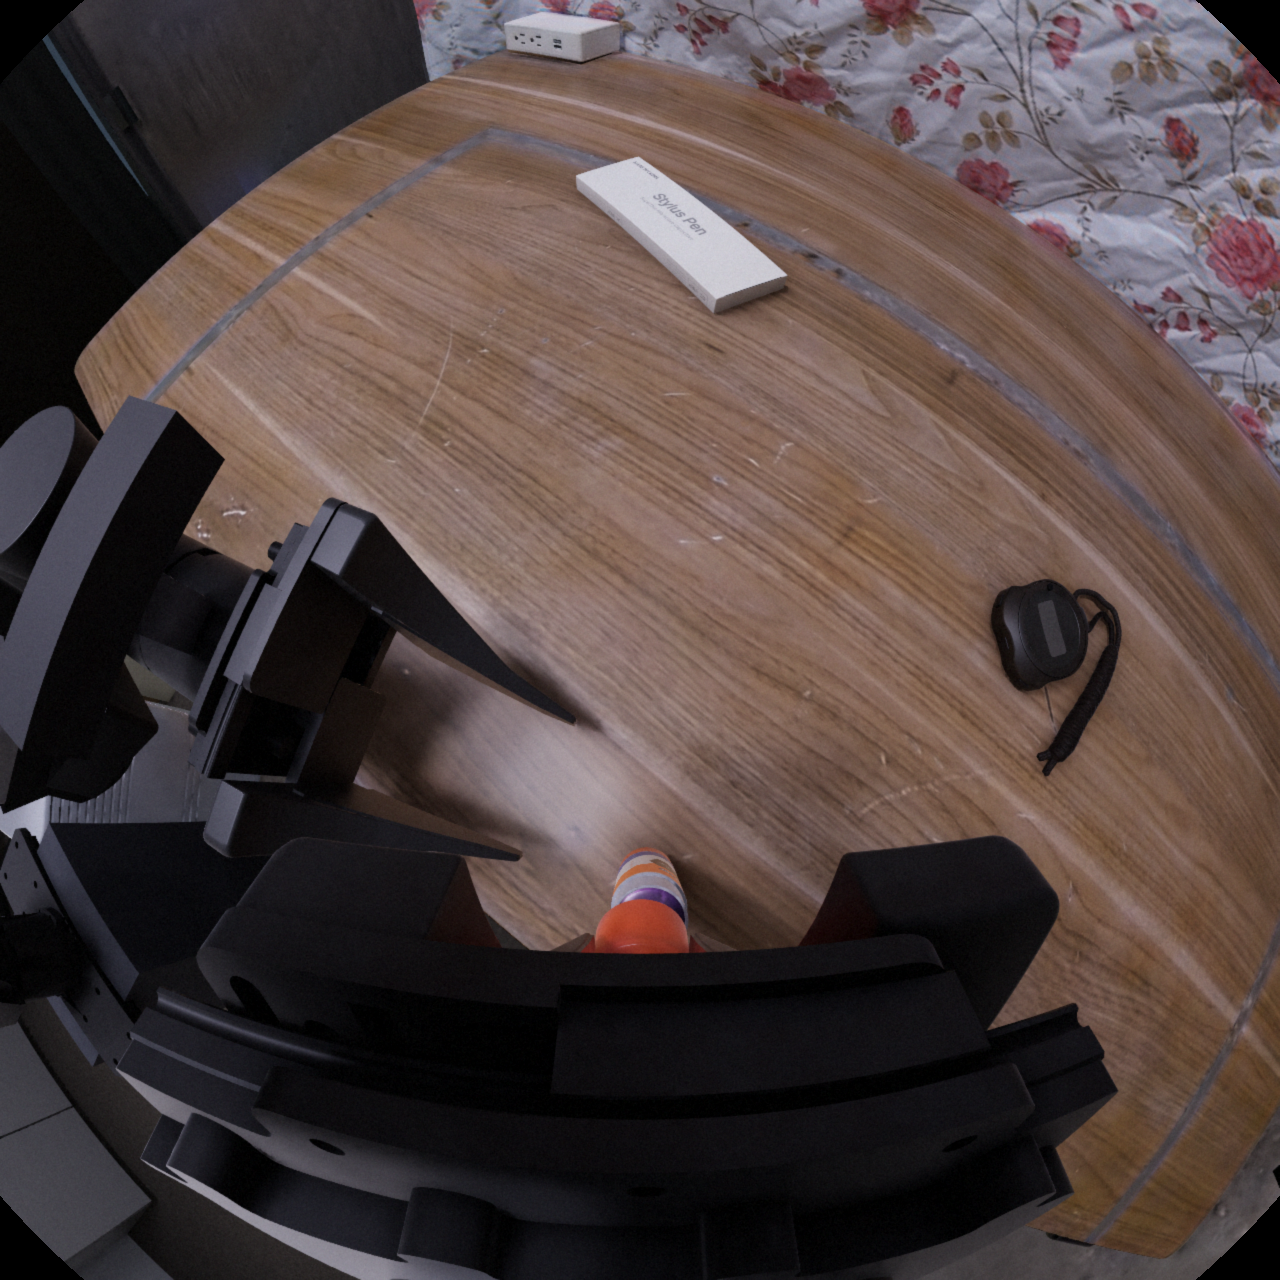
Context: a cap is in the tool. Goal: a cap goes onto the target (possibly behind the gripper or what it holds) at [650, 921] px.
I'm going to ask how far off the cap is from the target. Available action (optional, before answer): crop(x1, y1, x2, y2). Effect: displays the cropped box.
crop(550, 870, 720, 1040)
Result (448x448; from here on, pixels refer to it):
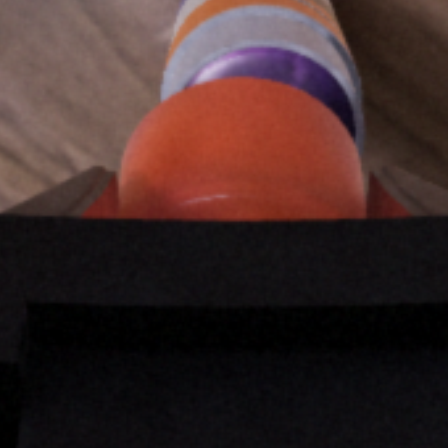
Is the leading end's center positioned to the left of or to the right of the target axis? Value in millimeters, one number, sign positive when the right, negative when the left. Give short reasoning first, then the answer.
Leading end at [240, 180], target at [263, 135]
Gap along the axis ≈ 13.3 mm
Pushed straight on, it lands at [240, 151]
Its miss has a component of 23.4 px to the left
Scale that way ≈ 8.29 px/mm
Offset = 23.4 / 8.29 = 2.8 mm
So: -2.8
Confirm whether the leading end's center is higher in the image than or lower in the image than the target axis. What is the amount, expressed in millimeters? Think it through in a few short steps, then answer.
Leading end at [240, 180], target at [263, 135]
Gap along the axis ≈ 13.3 mm
Pushed straight on, it lands at [240, 151]
Its miss has a component of 16.2 px toward the bottom of the picture
Scale that way ≈ 7.72 px/mm
Offset = 16.2 / 7.72 = 2.1 mm
So: lower, 2.1 mm
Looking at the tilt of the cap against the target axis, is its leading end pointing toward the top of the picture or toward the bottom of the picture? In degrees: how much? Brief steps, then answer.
Leading end at [240, 180]
10 mm back along its center line: [241, 224]
If it were straight, that would be at [241, 205]
The difference has a component of 19.9 px toward the bottom of the picture
At about 8.58 px/mm, that's 19.9 / 8.58 = 2.3 mm
Its rear end leans asin(2.3 / 10) = 13° that way, so its leading end points toward the top of the picture
So: up, 13°
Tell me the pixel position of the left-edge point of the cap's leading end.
[120, 179]
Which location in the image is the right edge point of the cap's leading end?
[361, 178]
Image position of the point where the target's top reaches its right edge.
[366, 134]
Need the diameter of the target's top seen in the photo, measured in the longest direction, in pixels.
204 px
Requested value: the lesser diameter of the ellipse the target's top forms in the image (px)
189 px
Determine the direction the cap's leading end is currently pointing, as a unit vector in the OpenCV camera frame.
[-0.01, 0.00, 1.00]
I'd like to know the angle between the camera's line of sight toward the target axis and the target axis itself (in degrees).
14°
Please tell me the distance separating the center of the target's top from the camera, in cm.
19.3 cm
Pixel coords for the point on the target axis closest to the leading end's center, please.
[266, 163]
